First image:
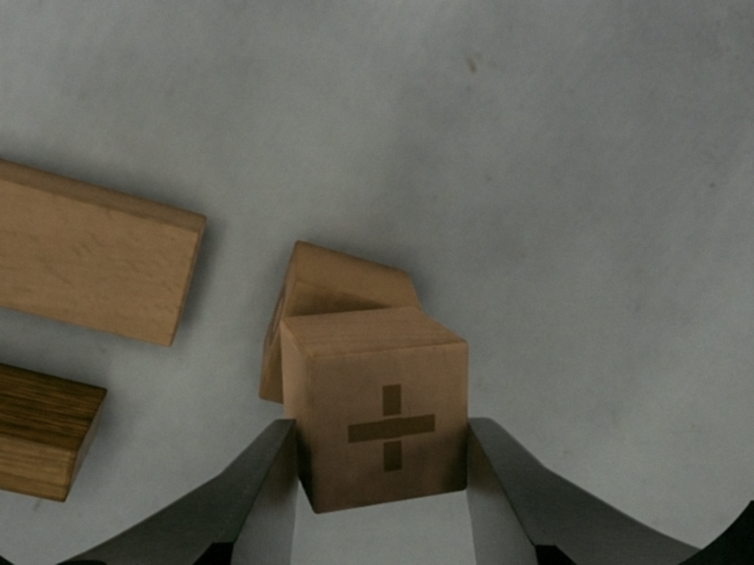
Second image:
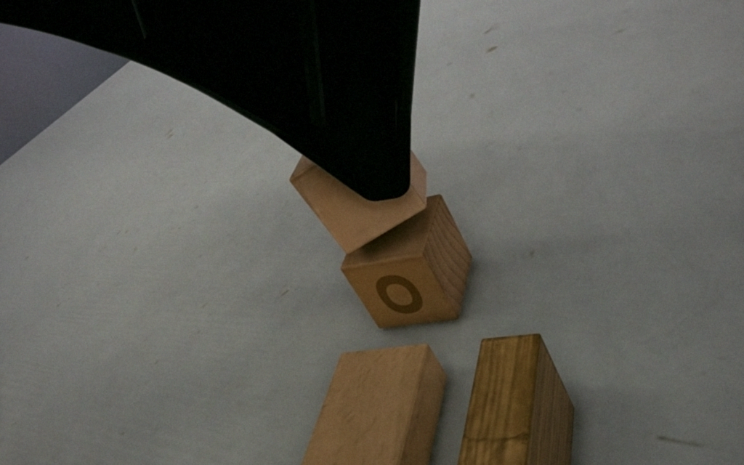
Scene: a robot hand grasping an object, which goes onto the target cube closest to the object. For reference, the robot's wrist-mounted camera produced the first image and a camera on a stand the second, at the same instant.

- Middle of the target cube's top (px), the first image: [341, 358]
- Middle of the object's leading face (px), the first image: [350, 377]
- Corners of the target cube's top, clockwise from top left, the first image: [295, 279], [427, 316], [383, 430], [256, 400]
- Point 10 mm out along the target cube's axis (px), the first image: [343, 379]
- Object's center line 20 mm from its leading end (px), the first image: [376, 408]
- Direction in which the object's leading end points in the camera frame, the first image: [-0.29, -0.19, 0.94]
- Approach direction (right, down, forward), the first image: [-0.10, -0.36, 0.93]
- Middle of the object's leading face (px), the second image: [389, 212]
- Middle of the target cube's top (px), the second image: [390, 229]
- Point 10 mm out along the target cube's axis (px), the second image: [377, 206]
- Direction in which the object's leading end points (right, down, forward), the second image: [0.57, 0.76, 0.31]
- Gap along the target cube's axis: 5.3 mm
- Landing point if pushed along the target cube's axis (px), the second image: [395, 224]
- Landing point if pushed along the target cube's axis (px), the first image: [348, 366]

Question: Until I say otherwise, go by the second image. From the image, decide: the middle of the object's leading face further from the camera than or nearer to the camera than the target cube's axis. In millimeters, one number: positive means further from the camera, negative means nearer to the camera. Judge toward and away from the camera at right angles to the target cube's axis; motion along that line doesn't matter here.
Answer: 1.2

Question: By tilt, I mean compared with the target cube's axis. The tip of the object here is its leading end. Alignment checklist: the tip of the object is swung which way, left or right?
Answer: right

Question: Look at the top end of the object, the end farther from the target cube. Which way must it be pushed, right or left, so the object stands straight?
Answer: Right

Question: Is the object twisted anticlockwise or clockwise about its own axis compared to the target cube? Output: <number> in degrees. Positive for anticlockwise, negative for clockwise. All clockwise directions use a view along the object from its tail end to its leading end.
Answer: 18

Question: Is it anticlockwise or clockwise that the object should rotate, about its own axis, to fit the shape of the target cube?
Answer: Clockwise

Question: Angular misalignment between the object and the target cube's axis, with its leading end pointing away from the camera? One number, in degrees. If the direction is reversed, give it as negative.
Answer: -13

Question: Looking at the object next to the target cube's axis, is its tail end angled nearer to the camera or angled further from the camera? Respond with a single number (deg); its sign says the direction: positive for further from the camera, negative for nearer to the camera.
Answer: 13

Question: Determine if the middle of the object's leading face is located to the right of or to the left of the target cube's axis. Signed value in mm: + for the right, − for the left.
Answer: 2.3

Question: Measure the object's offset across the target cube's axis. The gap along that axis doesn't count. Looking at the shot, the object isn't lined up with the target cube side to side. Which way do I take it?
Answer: Left
